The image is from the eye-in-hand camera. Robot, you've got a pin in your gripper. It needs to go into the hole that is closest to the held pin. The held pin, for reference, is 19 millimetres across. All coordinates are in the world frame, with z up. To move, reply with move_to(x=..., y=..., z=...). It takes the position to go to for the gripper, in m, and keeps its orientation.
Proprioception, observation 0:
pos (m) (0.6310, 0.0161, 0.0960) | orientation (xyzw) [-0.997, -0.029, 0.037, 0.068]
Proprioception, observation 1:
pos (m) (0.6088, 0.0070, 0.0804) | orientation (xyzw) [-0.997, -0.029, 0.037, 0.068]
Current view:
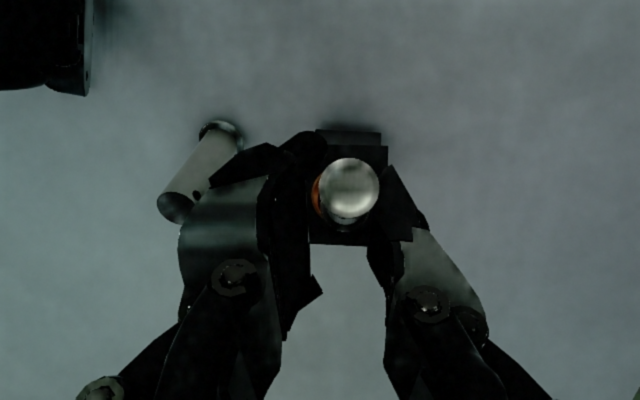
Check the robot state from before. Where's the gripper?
(0.6088, 0.0070, 0.0804)
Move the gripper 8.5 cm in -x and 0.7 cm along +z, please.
move_to(x=0.5238, y=0.0070, z=0.0874)
